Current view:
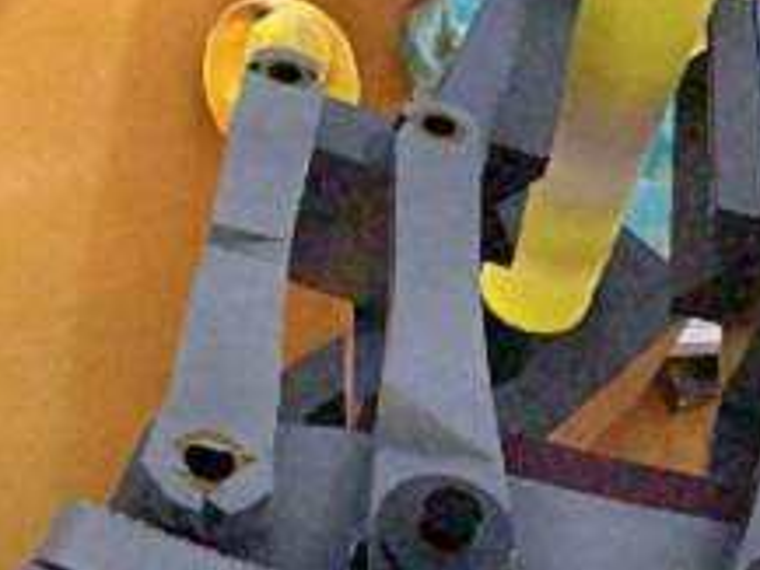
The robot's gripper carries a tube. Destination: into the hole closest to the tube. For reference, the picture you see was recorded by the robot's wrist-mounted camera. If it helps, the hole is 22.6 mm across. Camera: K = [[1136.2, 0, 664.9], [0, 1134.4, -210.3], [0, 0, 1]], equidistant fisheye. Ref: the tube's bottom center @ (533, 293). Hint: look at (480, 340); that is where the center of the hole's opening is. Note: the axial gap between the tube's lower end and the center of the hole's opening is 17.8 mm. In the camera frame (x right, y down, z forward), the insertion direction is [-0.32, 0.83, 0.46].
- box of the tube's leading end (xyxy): [480, 254, 586, 334]
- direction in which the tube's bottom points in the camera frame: [-0.31, 0.89, 0.34]
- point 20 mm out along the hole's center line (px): (501, 290)
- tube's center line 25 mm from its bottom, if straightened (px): (566, 221)
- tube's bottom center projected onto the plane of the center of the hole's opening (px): (513, 336)
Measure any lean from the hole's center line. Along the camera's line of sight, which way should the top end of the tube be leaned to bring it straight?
Toward the camera
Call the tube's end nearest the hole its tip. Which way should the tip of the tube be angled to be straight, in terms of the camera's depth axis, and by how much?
Away from the camera, 7°
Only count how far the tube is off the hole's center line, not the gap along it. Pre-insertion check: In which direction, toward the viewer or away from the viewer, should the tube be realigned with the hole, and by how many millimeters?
Toward the viewer, 4 mm
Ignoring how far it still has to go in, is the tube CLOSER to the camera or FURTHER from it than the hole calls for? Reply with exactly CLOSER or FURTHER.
FURTHER
